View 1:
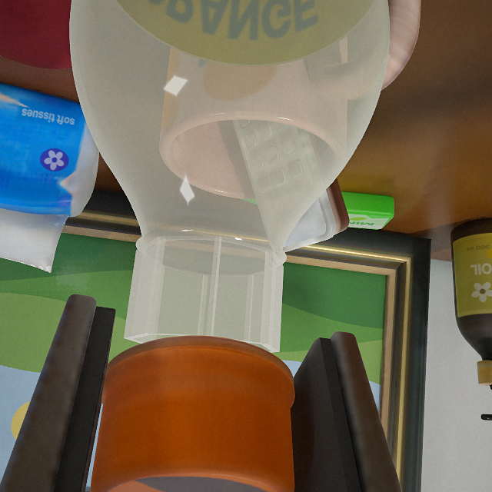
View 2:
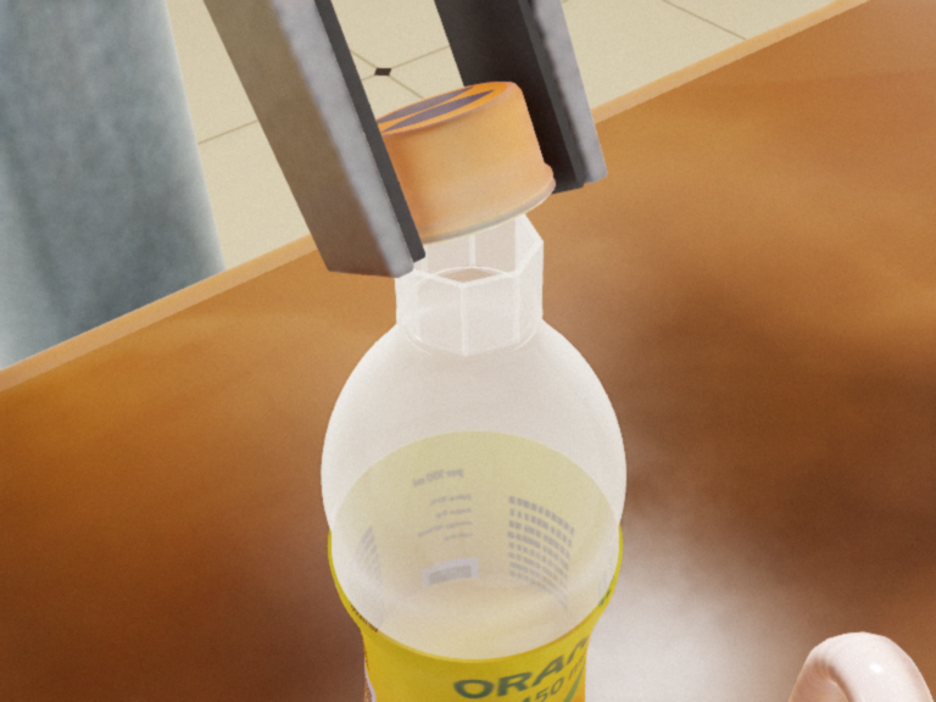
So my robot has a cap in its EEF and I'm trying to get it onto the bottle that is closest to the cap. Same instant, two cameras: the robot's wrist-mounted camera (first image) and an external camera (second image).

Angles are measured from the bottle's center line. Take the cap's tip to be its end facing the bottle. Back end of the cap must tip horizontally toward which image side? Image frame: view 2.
Right
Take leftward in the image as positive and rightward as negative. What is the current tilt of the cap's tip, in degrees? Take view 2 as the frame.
-15°
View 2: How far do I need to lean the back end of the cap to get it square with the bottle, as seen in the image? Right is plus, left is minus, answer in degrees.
15°
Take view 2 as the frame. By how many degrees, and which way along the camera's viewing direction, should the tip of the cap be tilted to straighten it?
20° away from the camera
